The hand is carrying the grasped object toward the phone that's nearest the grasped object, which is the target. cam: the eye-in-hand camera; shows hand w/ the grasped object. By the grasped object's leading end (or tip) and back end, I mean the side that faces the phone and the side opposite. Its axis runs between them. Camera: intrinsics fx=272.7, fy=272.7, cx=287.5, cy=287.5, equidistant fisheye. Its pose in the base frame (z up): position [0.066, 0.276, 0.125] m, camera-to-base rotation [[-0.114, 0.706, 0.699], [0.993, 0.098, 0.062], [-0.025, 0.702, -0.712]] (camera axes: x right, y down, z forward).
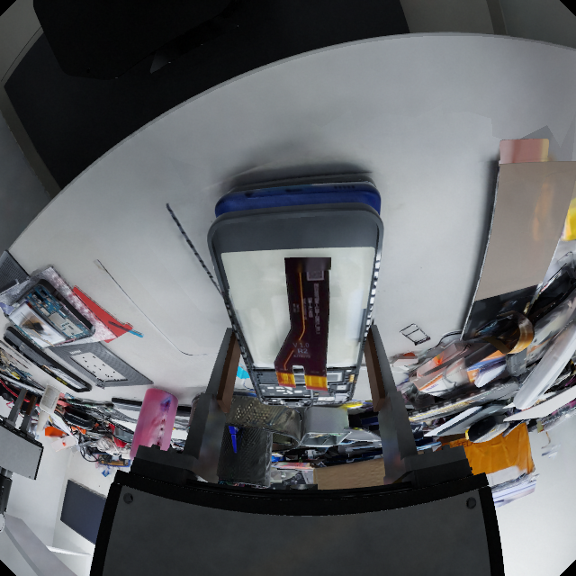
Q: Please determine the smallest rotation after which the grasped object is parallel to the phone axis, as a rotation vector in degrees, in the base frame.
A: [-2, 4, 0]
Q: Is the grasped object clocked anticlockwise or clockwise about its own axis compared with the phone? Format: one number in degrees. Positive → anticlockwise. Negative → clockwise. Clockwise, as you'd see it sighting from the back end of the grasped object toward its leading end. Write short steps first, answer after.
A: Across its leading end, its midline runs from (239, 337) to (364, 334)
Matched to the phone, that would run from (239, 338) to (364, 333)
So it's rolled about 2° clockwise
So: -2
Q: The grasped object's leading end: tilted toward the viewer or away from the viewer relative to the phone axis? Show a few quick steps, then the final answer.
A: If it were straight, the grasped object would be seen about 55° from end-on
It's seen about 51° from end-on
Its back end leans 55 - 51 = 4° toward the viewer, so its leading end points away from the viewer
So: away
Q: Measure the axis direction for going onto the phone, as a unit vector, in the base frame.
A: [0.00, 0.00, -1.00]
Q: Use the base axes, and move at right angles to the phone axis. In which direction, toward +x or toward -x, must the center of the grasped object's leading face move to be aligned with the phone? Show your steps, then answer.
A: Move to the right ≈ 3.7 mm, along [-0.17, 0.99, 0.00]
Move away from the viewer ≈ -2.9 mm, along [0.99, 0.17, 0.00]
x: 3.7 × -0.17 + -2.9 × 0.99 = -3.5 mm
So: -x
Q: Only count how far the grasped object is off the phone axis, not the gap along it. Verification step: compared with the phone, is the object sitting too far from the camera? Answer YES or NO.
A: YES
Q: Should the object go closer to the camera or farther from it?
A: Closer
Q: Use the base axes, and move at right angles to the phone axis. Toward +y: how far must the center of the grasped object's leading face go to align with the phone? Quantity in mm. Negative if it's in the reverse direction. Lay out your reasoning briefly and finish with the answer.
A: Move to the right ≈ 3.7 mm, along [-0.17, 0.99, 0.00]
Move away from the viewer ≈ -2.9 mm, along [0.99, 0.17, 0.00]
y: 3.7 × 0.99 + -2.9 × 0.17 = 3.2 mm
So: 3.2
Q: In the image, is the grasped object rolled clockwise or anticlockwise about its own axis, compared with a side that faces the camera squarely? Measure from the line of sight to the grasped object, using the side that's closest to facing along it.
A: anticlockwise
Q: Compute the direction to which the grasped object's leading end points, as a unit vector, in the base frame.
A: [0.07, 0.03, -1.00]
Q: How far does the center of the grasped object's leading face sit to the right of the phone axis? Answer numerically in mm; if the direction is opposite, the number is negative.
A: -3.7
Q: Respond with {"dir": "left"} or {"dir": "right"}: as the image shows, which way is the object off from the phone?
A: {"dir": "left"}
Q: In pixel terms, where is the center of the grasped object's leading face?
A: (301, 336)
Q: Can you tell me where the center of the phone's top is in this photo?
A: (307, 317)
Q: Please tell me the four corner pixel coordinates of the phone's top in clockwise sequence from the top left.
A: (210, 203), (382, 190), (356, 374), (268, 378)
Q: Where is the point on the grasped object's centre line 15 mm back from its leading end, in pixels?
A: (301, 357)
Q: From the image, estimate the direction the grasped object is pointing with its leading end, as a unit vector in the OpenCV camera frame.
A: [0.05, -0.65, 0.76]
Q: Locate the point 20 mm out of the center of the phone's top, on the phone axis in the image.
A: (308, 345)
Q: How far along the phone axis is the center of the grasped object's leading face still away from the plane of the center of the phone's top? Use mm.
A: 11.8 mm
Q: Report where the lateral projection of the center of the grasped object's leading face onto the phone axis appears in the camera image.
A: (307, 333)
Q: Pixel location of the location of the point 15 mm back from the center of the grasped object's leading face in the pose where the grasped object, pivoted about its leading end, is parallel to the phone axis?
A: (301, 358)
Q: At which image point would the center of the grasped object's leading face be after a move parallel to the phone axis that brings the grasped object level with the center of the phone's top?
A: (301, 320)
